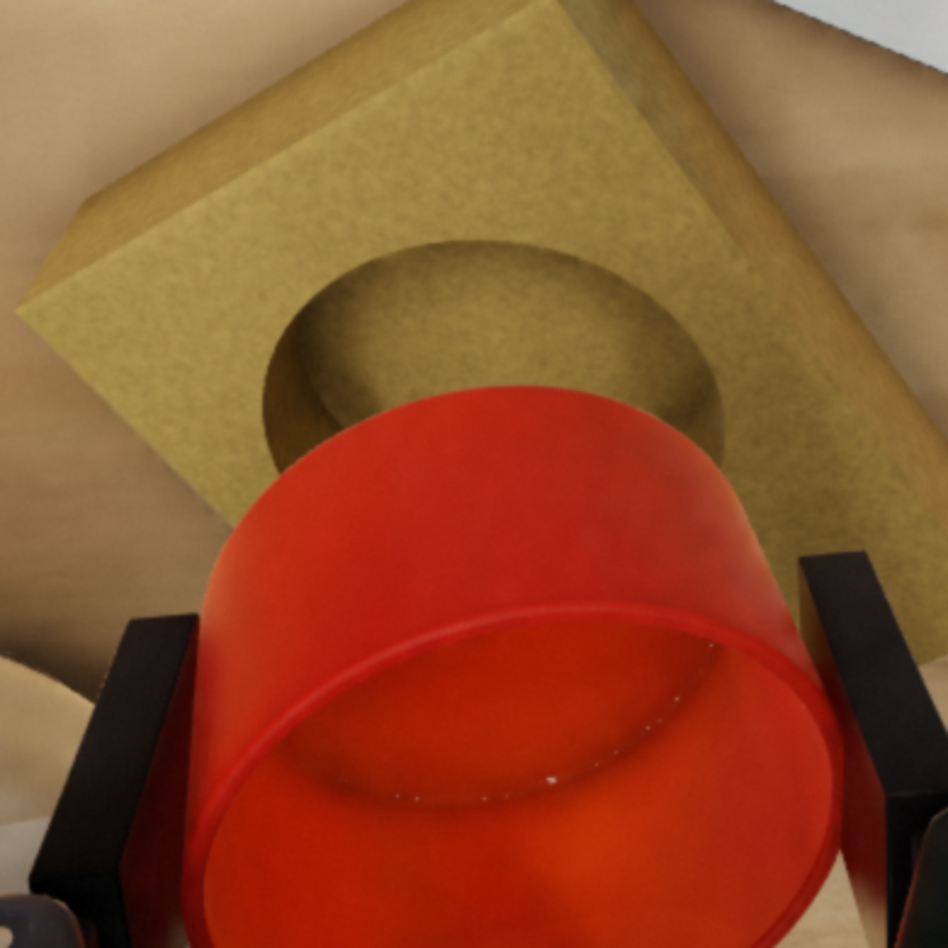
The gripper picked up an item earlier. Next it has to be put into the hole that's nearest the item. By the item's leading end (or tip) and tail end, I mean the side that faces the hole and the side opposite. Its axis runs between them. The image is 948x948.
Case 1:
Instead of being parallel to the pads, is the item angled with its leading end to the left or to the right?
Left
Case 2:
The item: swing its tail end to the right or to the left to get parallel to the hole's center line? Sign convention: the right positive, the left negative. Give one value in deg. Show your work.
Leading end at [482, 597]
30 mm back along its center line: [526, 832]
If it were straight, that would be at [446, 847]
The difference has a component of 76.8 px to the right
At about 10.62 px/mm, that's 76.8 / 10.62 = 7.2 mm
Its tail end leans asin(7.2 / 30) = 14° that way, so its leading end points to the left
Final answer: -14
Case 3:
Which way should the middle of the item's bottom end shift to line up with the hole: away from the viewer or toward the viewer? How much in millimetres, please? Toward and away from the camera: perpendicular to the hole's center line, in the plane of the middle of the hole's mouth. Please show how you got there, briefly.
Leading end at [482, 597], hole at [492, 433]
Gap along the axis ≈ 36.4 mm
Pushed straight in, it lands at [512, 384]
Its miss has a component of 51.0 px toward the viewer
Scale that way ≈ 5.7 px/mm
Offset = 51.0 / 5.7 = 8.9 mm
Final answer: Away, 8.9 mm
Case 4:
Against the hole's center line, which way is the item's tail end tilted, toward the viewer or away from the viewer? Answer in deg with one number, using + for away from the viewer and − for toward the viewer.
-5
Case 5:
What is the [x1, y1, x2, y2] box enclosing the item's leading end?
[208, 376, 740, 788]
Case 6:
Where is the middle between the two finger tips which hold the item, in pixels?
[508, 633]
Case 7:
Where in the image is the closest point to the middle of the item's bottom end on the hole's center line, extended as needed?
[459, 650]
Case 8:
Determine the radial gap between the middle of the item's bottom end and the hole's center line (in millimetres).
9.1 mm
